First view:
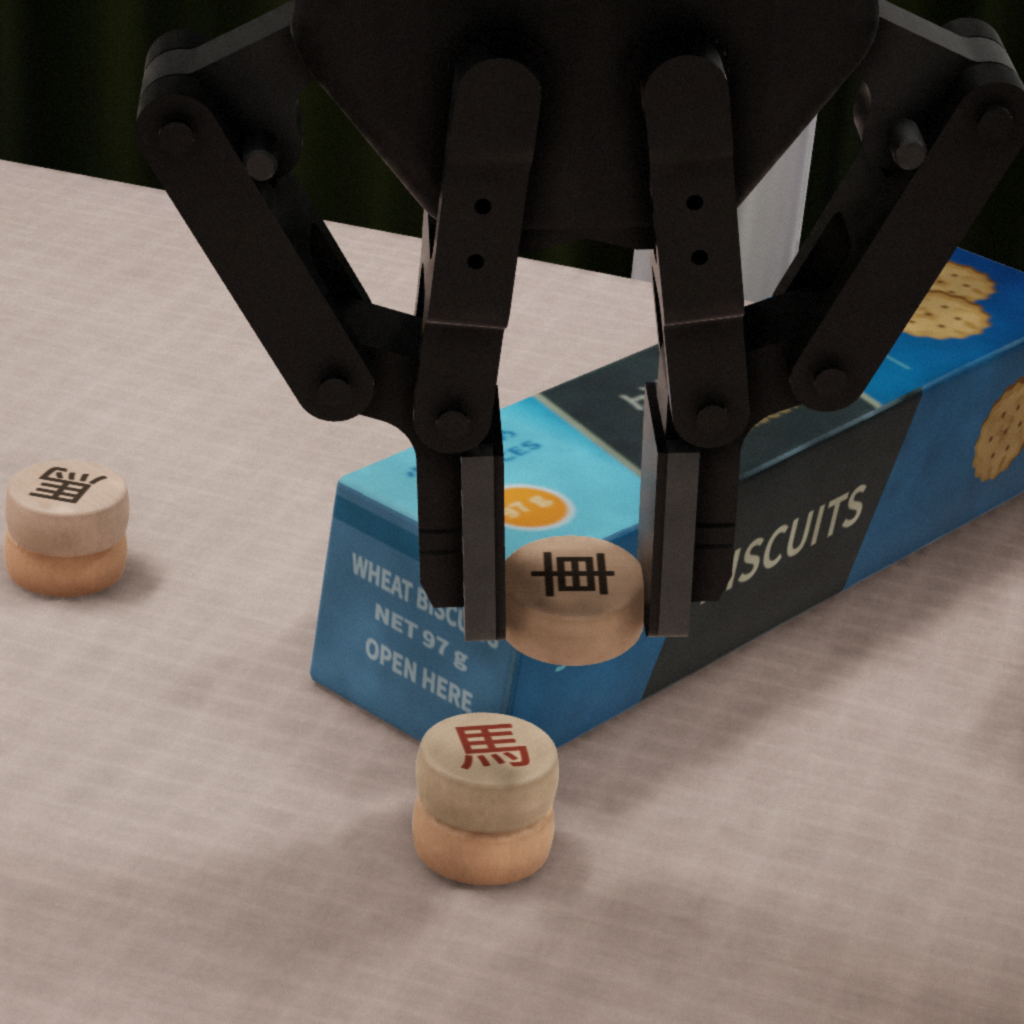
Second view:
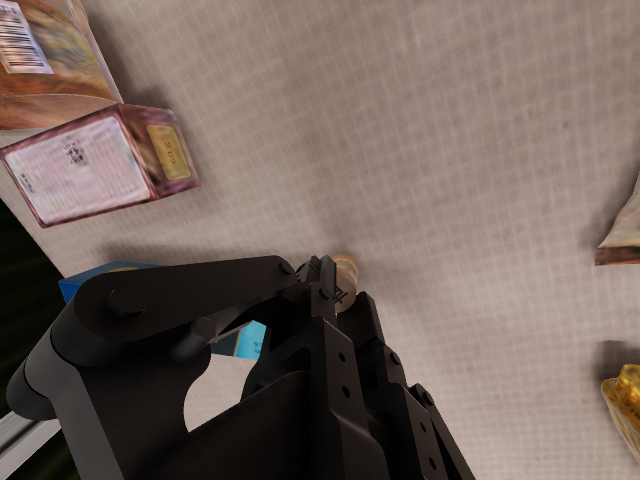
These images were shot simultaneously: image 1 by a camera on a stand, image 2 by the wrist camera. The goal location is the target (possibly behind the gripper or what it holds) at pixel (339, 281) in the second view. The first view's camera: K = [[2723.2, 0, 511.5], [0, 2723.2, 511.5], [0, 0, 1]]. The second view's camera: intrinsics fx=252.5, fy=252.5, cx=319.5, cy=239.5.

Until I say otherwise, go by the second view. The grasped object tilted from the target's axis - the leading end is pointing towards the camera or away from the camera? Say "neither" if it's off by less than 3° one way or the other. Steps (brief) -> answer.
Leading end at (333, 285)
10 mm back along its center line: (333, 294)
If it were straight, that would be at (331, 294)
The difference has a component of 0.7 px towards the camera
At about 1.58 px/mm, that's 0.7 / 1.58 = 0.4 mm
Its back end leans asin(0.4 / 10) = 2° that way, so its leading end points away from the camera
=> neither

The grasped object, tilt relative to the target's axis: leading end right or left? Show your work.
Leading end at (333, 285)
10 mm back along its center line: (333, 294)
If it were straight, that would be at (331, 294)
The difference has a component of 2.1 px right
At about 1.86 px/mm, that's 2.1 / 1.86 = 1.1 mm
Its back end leans asin(1.1 / 10) = 6° that way, so its leading end points left
=> left

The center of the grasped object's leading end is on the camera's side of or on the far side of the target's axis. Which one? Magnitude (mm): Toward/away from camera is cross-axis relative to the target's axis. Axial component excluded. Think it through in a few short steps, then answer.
The second view: leading end at (333, 285), target at (339, 281)
The first view: leading end at (571, 625), target at (489, 746)
Let g be the gap along the axis, d the offset away from the second view's camera, and s the offset to the right in the second view
s ≈ -3.1 mm
In the second view it looks 2.7 mm out along the axis: 0.5 g + 0.86 d + 0.01 s = 2.7
In the first view it looks 21.3 mm out along the axis: 0.84 g + 0.4 d - 0.35 s = 21.3
Solving: g = 31.2 mm, d = -15.0 mm
=> 15.0 mm to the camera's side
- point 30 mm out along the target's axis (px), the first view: (500, 598)
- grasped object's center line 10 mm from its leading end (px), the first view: (572, 576)
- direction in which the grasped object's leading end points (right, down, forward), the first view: [-0.01, 0.83, 0.55]
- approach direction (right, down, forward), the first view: [-0.07, 0.89, 0.46]
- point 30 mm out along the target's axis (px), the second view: (334, 306)
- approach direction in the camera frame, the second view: [0.17, -0.35, 0.92]
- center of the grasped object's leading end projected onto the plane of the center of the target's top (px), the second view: (339, 262)
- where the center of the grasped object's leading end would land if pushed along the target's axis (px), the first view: (556, 780)

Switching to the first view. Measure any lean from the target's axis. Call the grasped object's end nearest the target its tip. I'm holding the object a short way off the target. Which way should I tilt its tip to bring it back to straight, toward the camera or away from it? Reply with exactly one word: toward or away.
toward

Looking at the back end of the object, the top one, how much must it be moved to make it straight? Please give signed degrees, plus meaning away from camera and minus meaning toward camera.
+6°
